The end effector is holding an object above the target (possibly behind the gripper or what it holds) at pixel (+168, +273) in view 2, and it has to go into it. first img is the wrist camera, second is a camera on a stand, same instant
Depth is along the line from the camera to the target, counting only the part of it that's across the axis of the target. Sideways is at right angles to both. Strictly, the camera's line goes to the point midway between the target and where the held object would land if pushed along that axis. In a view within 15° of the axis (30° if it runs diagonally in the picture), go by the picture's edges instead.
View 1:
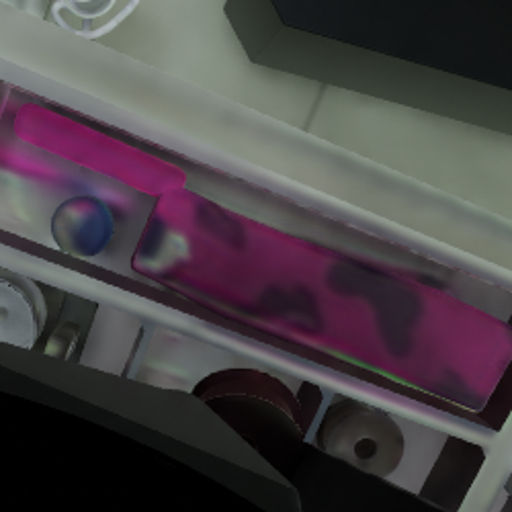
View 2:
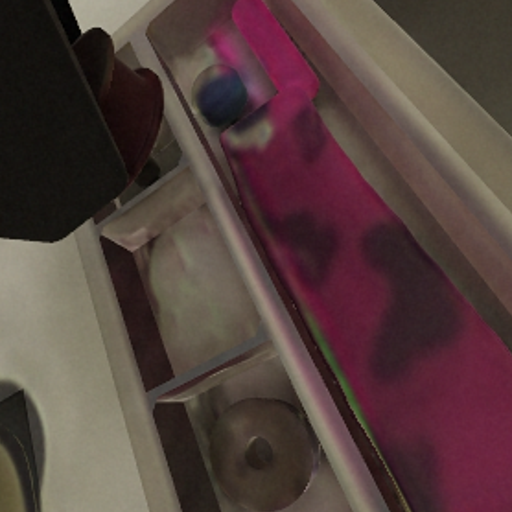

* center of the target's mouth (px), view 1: [220, 411]
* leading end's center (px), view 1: [242, 417]
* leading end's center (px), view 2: [117, 139]
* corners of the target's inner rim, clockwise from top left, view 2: [96, 231], [188, 165], [267, 330], [145, 393]
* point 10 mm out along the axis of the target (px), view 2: [142, 258]
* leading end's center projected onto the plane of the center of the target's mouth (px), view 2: [207, 225]
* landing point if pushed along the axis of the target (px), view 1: [220, 357]
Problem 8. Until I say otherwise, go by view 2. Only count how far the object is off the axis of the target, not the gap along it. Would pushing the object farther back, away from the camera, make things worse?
No
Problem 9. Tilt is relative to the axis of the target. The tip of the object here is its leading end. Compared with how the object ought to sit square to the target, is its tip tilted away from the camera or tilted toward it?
Toward it
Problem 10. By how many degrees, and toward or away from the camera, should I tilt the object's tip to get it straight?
13 degrees, away from the camera.
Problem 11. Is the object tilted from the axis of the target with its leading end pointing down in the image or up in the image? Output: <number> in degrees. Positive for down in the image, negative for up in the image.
-10
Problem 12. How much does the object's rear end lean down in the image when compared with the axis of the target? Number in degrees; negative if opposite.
+10
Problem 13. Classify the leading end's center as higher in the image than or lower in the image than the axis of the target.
higher
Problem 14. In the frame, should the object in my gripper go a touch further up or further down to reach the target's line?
down
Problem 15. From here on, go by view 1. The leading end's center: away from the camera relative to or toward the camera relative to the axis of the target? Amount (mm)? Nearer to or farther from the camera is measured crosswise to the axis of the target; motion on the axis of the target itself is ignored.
toward, 12.9 mm
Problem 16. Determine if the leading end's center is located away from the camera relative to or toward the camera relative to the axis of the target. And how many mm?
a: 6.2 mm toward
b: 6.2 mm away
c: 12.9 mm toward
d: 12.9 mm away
c
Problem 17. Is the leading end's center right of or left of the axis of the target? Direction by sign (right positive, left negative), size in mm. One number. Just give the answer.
+4.0
